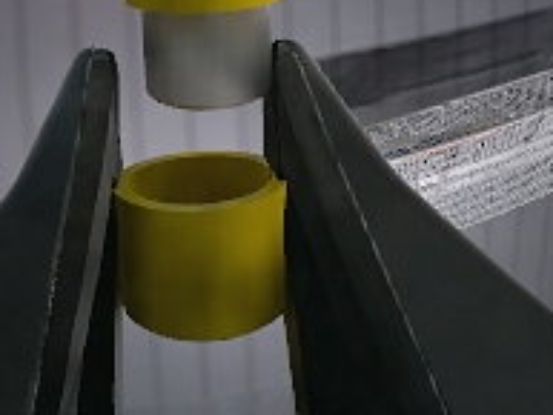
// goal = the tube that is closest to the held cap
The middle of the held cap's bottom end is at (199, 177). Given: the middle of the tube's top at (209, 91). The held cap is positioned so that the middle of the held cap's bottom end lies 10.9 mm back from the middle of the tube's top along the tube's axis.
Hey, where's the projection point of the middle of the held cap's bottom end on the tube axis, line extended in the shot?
(212, 154)
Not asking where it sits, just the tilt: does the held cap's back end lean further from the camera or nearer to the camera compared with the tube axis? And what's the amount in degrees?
nearer, 4.5°
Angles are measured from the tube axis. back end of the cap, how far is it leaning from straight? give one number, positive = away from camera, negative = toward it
-4.5°
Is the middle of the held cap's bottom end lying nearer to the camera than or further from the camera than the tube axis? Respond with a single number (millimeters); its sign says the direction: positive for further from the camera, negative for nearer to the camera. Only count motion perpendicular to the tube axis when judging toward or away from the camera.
-8.9
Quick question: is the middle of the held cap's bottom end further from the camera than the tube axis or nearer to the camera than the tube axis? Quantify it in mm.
nearer, 8.9 mm
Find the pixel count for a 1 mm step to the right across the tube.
6.5
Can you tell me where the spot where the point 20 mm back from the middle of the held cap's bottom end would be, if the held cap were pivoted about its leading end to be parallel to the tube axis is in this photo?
(205, 284)
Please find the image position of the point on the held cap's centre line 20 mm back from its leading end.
(207, 289)
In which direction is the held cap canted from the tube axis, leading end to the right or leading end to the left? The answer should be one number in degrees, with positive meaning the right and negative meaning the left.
-0.8
